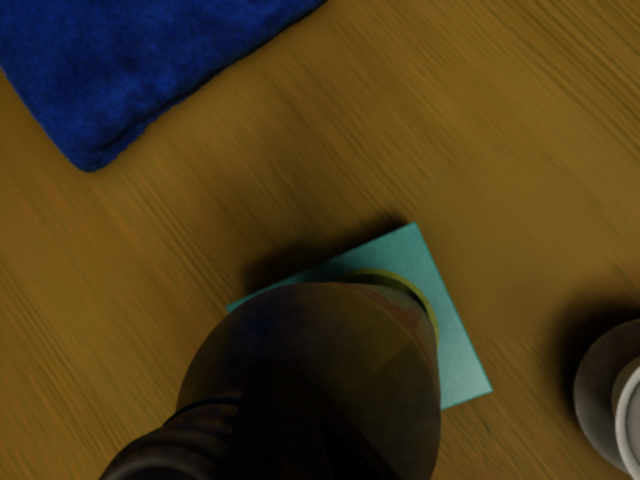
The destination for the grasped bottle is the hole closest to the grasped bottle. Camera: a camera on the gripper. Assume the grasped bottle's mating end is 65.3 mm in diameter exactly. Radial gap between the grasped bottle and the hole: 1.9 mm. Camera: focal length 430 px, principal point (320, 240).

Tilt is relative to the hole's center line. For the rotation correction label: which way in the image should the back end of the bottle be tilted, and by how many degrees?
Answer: Right, 4.9°
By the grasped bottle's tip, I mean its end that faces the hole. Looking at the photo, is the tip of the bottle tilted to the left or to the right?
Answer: To the right.
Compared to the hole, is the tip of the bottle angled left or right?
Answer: Right.
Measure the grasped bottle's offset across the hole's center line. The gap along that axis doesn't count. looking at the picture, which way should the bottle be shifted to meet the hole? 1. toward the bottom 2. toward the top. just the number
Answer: 2
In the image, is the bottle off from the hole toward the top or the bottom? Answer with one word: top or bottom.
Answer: bottom
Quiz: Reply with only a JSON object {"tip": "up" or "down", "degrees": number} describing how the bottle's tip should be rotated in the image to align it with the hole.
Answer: {"tip": "up", "degrees": 5.2}
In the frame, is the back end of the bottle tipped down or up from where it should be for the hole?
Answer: up
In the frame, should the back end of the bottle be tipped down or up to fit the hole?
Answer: down
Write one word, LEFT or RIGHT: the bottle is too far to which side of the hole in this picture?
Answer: RIGHT
